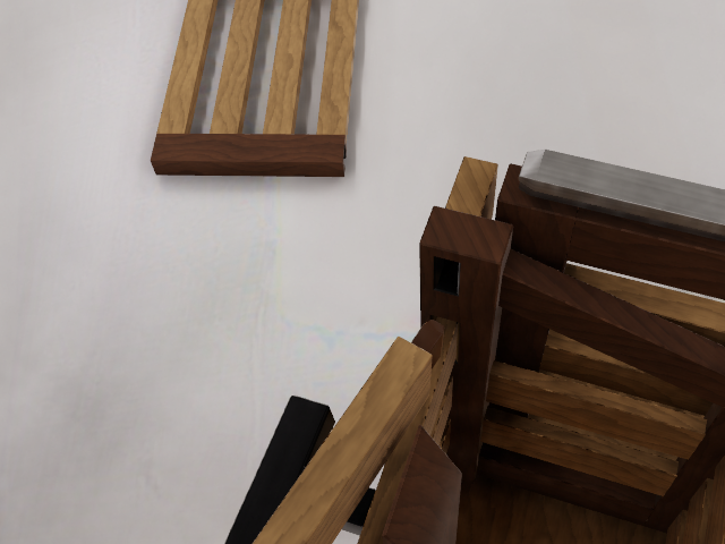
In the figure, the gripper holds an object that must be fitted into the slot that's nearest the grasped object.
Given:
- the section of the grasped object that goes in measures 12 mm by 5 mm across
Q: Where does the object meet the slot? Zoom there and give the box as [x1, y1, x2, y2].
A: [280, 200, 610, 530]
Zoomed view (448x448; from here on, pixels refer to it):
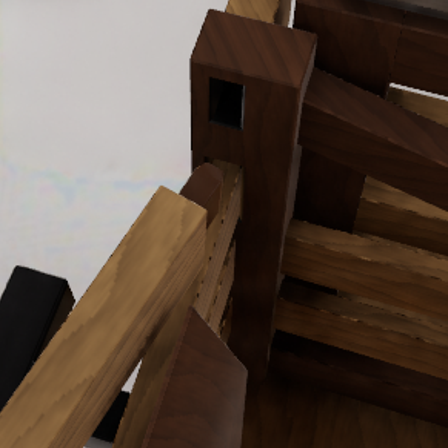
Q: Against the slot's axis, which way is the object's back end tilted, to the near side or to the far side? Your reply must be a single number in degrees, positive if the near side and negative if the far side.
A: -2
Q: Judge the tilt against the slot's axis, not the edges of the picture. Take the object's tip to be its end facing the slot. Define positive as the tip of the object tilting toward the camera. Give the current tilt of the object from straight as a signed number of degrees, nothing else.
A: 2
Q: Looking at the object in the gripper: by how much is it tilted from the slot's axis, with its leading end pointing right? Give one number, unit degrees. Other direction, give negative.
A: 14
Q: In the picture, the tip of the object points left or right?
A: right
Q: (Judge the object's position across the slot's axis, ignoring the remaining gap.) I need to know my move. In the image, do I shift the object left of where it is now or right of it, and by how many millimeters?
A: Left of it, 2.4 mm
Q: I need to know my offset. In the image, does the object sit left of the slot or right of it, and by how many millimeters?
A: Right of it, 2.4 mm
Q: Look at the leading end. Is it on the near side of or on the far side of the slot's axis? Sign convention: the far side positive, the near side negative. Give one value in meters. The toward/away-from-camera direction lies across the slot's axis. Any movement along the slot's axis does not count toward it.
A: -0.0023
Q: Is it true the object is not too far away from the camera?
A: Yes
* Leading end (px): [214, 180]
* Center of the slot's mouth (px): [226, 104]
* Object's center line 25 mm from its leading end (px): [136, 294]
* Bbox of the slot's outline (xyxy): [210, 79, 243, 129]
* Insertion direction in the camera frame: [0.33, -0.81, 0.49]
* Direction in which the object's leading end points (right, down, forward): [0.55, -0.73, 0.42]
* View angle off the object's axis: 66 deg
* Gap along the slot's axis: 0.0165 m
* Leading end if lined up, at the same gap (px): [199, 181]
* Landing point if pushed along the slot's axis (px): [240, 103]
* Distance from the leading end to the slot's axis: 0.0033 m
